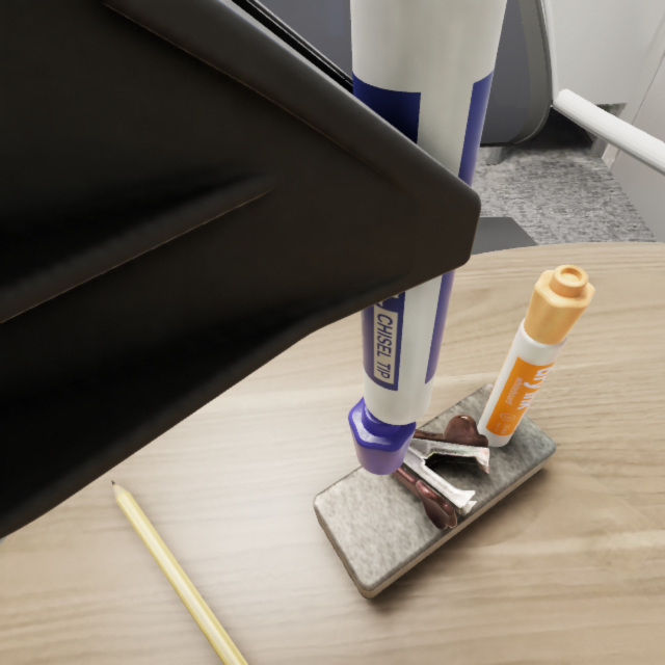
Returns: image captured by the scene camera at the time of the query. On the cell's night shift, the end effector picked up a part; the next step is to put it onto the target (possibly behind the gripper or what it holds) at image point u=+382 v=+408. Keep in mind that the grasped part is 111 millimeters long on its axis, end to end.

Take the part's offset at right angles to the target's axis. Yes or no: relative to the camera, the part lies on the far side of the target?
Yes
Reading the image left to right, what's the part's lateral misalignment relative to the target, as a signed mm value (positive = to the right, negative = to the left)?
+3.6 mm
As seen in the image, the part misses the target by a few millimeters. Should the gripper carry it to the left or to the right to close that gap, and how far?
To the left, 3.6 mm
